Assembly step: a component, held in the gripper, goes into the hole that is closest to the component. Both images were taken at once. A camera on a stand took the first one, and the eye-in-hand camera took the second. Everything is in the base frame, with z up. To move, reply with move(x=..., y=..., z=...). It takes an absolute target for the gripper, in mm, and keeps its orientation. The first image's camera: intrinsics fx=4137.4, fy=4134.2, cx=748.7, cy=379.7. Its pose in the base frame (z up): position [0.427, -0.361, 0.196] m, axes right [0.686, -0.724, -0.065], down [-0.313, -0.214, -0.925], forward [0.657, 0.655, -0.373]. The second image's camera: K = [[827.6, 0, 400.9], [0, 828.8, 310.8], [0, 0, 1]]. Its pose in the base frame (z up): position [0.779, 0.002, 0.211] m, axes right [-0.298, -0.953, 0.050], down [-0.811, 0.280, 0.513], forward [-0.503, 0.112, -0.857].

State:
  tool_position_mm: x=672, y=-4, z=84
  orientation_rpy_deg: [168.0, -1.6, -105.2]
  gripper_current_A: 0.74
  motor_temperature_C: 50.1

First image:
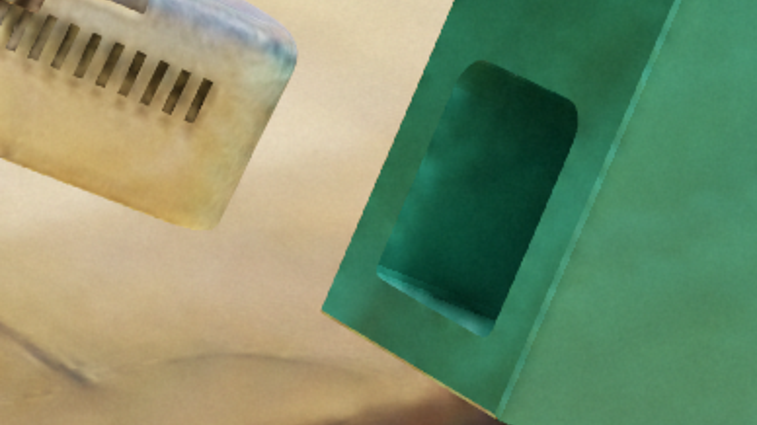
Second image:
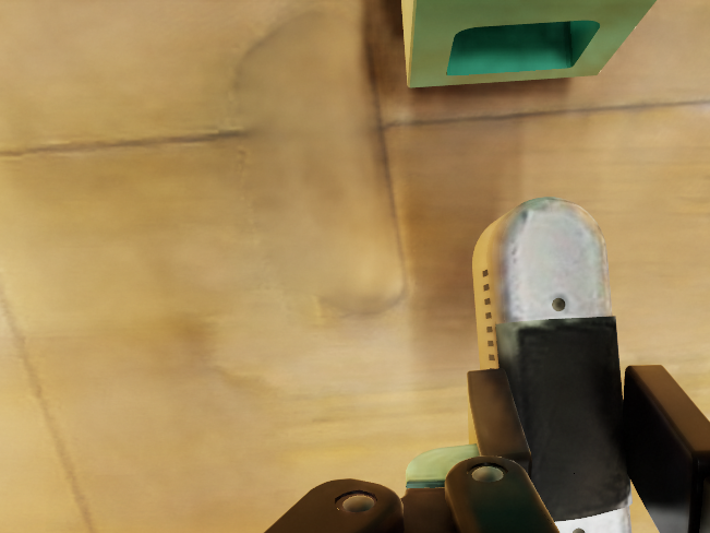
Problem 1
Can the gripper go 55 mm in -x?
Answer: move(x=617, y=-4, z=84)
